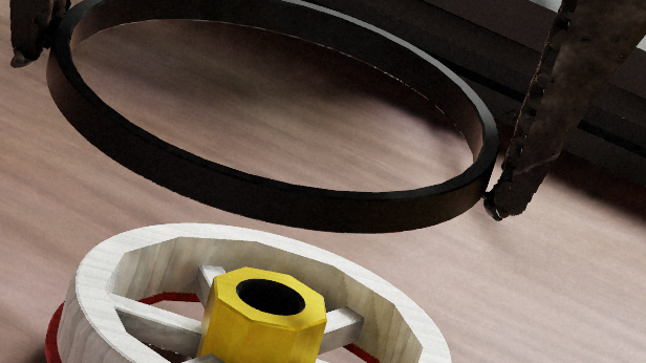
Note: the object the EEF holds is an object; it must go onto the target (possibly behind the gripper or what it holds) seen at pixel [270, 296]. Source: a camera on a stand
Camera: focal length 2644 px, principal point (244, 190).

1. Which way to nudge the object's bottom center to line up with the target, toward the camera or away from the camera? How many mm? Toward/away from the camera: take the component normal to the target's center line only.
7 mm away
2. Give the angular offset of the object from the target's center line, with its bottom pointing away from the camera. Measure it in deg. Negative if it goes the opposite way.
1
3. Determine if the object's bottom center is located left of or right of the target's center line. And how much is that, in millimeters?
8 mm left
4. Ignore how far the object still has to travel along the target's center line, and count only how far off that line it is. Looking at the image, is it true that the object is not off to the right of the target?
Yes
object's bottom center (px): (269, 117)
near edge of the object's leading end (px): (240, 216)
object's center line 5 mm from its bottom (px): (277, 89)
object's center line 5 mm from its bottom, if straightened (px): (277, 88)
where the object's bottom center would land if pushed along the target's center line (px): (219, 303)
